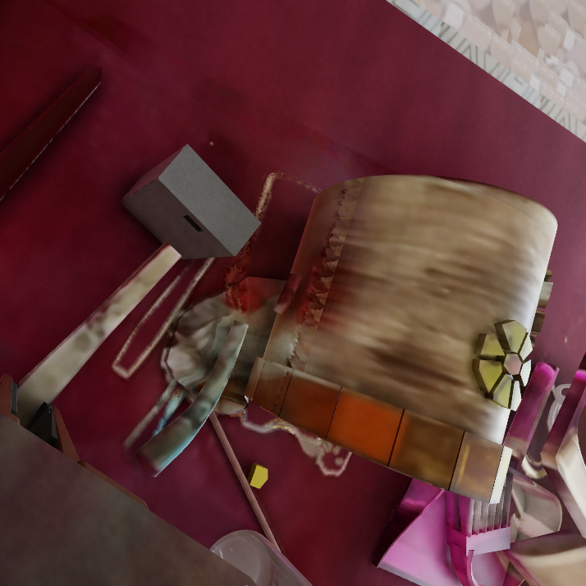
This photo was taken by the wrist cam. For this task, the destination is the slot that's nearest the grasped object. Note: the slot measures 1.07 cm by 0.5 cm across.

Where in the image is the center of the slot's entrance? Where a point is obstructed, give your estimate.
(193, 223)
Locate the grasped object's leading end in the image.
(173, 248)
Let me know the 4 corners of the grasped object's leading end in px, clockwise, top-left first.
(165, 241), (167, 242), (182, 256), (179, 254)
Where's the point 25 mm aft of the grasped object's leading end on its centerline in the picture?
(133, 290)
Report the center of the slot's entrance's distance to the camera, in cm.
17.9 cm
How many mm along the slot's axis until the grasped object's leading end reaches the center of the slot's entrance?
19 mm
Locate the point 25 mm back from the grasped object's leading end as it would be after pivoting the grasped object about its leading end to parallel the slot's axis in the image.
(137, 293)
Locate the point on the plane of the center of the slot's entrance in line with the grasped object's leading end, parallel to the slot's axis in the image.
(199, 216)
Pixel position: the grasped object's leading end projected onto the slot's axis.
(168, 253)
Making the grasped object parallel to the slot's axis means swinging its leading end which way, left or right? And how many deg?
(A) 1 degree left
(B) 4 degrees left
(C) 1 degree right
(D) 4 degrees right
B
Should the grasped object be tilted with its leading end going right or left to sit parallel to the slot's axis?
left
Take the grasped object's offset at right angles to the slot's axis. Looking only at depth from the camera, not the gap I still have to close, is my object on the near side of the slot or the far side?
It's on the near side.
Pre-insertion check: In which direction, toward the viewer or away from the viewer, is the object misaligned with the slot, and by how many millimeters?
Toward the viewer, 11 mm
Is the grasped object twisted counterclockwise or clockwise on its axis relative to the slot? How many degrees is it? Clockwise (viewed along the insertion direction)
1 degree clockwise
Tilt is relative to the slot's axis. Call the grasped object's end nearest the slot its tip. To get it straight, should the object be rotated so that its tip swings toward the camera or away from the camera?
Away from the camera
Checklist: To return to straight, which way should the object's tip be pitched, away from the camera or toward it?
The tip should be pitched 15° away from the camera.
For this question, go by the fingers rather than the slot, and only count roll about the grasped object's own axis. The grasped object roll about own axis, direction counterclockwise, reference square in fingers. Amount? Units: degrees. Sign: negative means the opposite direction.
-1
